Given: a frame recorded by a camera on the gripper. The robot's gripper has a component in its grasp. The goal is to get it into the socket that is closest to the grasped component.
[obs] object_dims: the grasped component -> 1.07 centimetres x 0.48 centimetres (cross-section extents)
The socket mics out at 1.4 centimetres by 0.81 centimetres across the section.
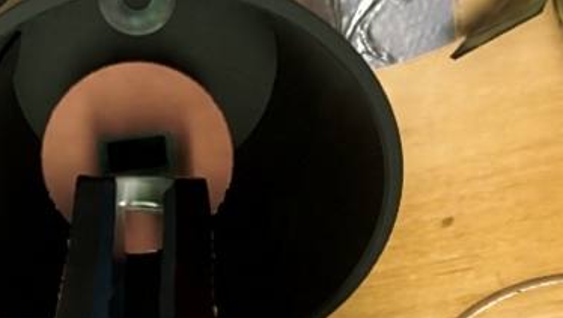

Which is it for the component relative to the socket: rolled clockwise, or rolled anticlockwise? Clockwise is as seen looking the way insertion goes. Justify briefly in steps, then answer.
Across its leading end, its midline runs from [127, 199] to [172, 202]
Matched to the socket, that would run from [128, 204] to [171, 198]
So it's rolled about 10° clockwise
Answer: clockwise

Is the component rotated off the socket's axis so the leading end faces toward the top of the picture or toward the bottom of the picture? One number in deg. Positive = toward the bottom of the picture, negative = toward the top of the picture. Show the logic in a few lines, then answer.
Leading end at [149, 201]
20 mm back along its center line: [145, 194]
If it were straight, that would be at [152, 221]
The difference has a component of 26.6 px toward the top of the picture
At about 6.13 px/mm, that's 26.6 / 6.13 = 4.3 mm
Its rear end leans asin(4.3 / 20) = 12° that way, so its leading end points toward the bottom of the picture
Answer: 12

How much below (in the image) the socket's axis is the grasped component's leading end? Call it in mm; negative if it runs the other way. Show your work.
Leading end at [149, 201], socket at [136, 157]
Gap along the axis ≈ 5.9 mm
Pushed straight in, it lands at [149, 196]
Its miss has a component of 39.5 px toward the bottom of the picture
Scale that way ≈ 4.61 px/mm
Offset = 39.5 / 4.61 = 8.6 mm
Answer: 8.6

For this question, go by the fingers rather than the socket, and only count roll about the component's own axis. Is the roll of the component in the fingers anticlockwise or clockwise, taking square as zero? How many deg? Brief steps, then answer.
Across its leading end, its midline runs from [127, 199] to [172, 202]
Square in the fingers, that would run from [127, 200] to [172, 201]
So it's rolled about 2° clockwise
Answer: clockwise, 2°

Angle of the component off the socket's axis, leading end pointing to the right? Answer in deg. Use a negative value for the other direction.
3

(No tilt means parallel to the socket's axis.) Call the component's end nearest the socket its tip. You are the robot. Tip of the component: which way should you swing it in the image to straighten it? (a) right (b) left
b

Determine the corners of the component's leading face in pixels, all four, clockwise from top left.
[128, 188], [172, 190], [171, 214], [127, 211]

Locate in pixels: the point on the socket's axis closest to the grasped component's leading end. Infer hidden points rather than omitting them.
[136, 159]

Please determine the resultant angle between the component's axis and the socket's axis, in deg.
13°
